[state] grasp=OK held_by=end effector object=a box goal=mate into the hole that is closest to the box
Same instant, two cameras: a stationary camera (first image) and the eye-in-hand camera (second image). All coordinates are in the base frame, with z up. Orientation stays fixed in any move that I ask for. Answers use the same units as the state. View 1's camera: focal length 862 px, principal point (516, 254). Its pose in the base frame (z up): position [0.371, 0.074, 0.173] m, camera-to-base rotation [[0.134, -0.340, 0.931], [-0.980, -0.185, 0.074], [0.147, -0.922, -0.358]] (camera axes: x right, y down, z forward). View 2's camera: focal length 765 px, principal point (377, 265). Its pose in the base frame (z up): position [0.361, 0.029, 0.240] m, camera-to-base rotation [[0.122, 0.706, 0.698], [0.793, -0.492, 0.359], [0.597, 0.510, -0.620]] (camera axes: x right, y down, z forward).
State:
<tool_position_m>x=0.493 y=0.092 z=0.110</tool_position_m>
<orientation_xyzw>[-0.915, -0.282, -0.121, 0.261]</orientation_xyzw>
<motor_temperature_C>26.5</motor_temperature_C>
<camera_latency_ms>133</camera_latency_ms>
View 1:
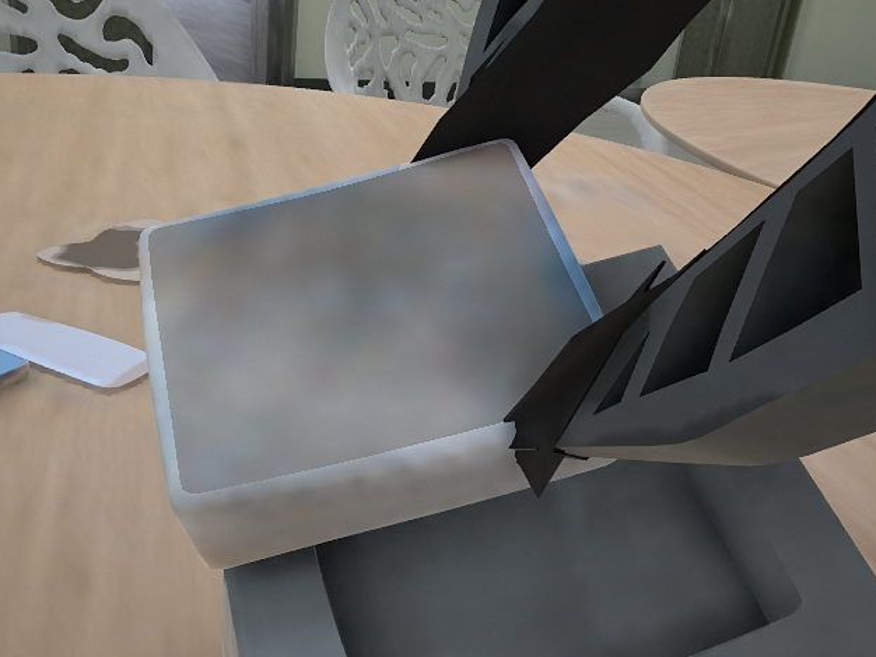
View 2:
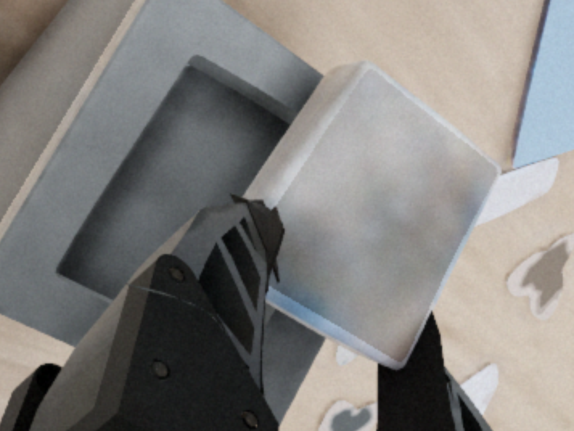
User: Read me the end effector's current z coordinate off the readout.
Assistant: 0.110
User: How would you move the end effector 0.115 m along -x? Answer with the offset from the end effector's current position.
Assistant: x=-0.115 y=0.000 z=0.000
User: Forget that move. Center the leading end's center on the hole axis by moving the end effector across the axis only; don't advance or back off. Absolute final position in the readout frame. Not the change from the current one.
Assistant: x=0.481 y=0.064 z=0.103
